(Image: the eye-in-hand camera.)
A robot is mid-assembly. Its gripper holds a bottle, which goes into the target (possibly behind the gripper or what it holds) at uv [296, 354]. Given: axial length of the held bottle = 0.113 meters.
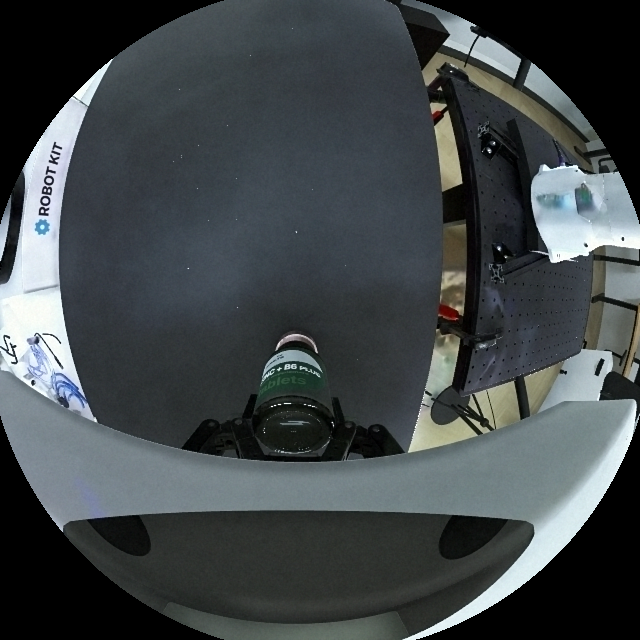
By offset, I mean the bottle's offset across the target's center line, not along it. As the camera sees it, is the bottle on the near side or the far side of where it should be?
the near side
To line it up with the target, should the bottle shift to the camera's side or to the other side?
the other side
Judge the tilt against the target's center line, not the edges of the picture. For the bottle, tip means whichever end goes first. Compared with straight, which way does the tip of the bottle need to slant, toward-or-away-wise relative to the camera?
Away from the camera
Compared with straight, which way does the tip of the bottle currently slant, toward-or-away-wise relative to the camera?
Toward the camera
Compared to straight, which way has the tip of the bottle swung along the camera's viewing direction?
Toward the camera
